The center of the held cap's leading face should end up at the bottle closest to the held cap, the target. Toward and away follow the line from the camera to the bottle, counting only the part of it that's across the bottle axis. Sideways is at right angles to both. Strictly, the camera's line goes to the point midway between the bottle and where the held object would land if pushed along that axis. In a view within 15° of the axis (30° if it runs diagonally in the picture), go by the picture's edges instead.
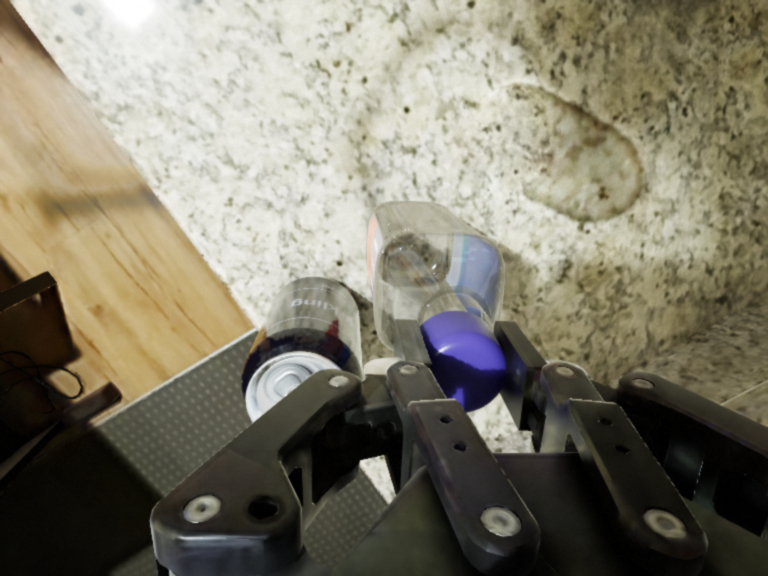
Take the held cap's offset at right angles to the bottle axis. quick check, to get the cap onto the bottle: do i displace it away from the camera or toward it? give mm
away from the camera, 3.1 mm

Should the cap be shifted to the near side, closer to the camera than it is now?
No

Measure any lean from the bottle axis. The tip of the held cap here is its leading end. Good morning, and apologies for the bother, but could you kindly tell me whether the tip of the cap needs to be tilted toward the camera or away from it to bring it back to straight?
Away

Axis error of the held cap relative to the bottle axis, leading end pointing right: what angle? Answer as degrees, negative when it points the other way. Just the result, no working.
2

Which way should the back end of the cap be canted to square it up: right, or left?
It should be canted right.

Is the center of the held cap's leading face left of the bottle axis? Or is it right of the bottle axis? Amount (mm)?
5.6 mm left

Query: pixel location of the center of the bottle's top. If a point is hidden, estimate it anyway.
(462, 336)

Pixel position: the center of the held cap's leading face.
(451, 349)

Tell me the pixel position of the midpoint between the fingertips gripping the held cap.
(453, 344)

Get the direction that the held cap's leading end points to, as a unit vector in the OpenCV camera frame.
[-0.07, -0.36, 0.93]

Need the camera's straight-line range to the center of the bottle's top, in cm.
18.8 cm

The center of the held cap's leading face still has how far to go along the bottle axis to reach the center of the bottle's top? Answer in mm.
11.6 mm

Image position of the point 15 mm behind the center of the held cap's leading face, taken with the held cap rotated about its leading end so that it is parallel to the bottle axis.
(461, 368)

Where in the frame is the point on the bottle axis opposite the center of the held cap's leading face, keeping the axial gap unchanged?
(469, 349)

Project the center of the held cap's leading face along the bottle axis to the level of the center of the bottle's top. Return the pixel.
(445, 336)
